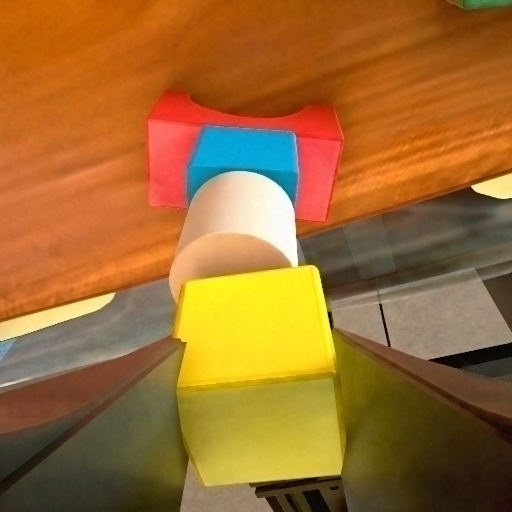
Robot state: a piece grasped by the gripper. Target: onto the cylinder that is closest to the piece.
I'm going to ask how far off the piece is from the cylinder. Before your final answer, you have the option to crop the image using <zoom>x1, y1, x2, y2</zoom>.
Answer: <zoom>70, 200, 370, 500</zoom>
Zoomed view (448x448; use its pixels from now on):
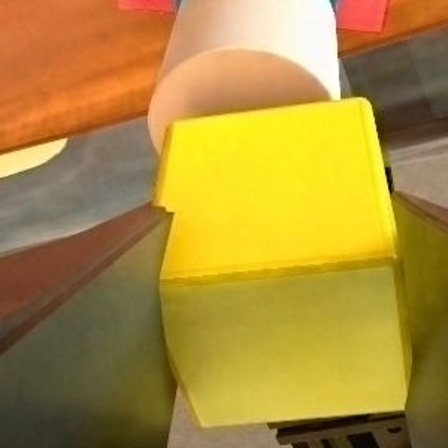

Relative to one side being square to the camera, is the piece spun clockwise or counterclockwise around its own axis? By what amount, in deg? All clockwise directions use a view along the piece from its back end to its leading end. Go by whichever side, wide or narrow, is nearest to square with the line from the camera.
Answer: 9° counterclockwise

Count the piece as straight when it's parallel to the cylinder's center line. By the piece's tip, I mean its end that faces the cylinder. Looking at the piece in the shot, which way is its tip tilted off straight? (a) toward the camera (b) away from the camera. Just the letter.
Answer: a

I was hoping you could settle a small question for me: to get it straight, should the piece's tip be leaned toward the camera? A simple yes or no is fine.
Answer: No

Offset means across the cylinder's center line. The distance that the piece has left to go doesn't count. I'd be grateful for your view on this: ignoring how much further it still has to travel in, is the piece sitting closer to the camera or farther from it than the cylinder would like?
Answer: farther

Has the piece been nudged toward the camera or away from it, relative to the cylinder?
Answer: Away from it
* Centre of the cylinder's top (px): [244, 130]
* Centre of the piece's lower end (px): [282, 185]
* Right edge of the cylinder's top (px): [342, 138]
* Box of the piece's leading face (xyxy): [162, 91, 387, 263]
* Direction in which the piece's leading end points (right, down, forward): [0.00, -0.59, 0.80]
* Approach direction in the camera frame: [0.03, -0.56, 0.82]
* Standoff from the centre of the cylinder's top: 3.4 mm
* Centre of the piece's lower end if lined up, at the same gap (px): [242, 145]
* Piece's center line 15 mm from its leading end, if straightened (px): [279, 263]
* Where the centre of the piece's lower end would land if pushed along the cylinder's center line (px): [283, 170]
